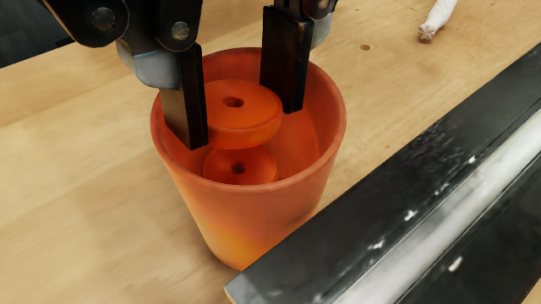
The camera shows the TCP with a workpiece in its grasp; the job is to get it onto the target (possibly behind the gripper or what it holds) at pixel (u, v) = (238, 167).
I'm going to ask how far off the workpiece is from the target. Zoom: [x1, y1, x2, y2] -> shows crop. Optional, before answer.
[140, 50, 370, 280]
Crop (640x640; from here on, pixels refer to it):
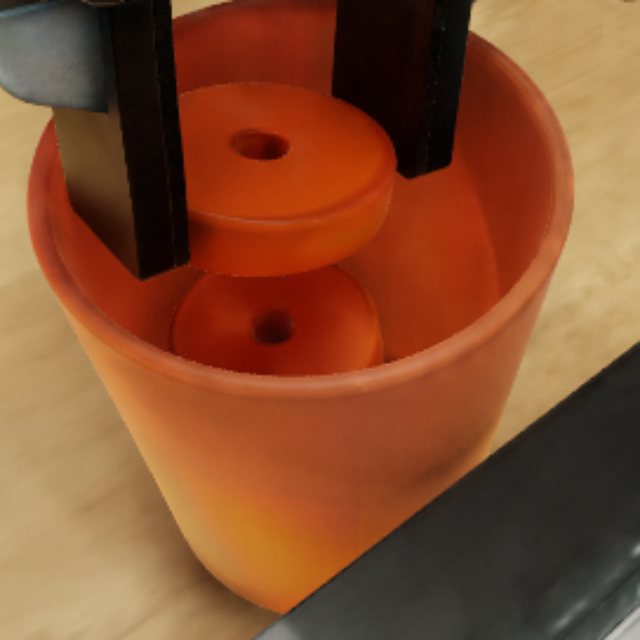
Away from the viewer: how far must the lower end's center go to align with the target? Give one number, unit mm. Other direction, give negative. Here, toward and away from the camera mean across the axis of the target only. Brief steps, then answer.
Lower end at [257, 201], target at [273, 325]
Gap along the axis ≈ 37.0 mm
Pushed straight on, it lands at [271, 349]
Its miss has a component of 24.2 px toward the viewer
Scale that way ≈ 4.63 px/mm
Offset = 24.2 / 4.63 = 5.2 mm
Answer: 5.2
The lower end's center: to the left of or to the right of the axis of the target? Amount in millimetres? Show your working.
Lower end at [257, 201], target at [273, 325]
Gap along the axis ≈ 37.0 mm
Pushed straight on, it lands at [271, 349]
Its miss has a component of 3.6 px to the left
Scale that way ≈ 5.79 px/mm
Offset = 3.6 / 5.79 = 0.6 mm
Answer: 0.6 mm left
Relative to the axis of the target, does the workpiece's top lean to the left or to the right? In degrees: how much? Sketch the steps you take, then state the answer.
Lower end at [257, 201]
10 mm back along its center line: [257, 141]
If it were straight, that would be at [253, 150]
The difference has a component of 5.1 px to the right
At about 7.3 px/mm, that's 5.1 / 7.3 = 0.7 mm
Its top leans asin(0.7 / 10) = 4° that way, so its lower end points to the left
Answer: 4° right
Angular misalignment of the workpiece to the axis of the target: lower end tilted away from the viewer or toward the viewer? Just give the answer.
Toward
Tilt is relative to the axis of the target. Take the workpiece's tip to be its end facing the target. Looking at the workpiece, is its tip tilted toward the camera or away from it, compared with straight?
toward
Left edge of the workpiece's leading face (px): [124, 204]
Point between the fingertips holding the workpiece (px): [267, 194]
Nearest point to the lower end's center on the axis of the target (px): [259, 175]
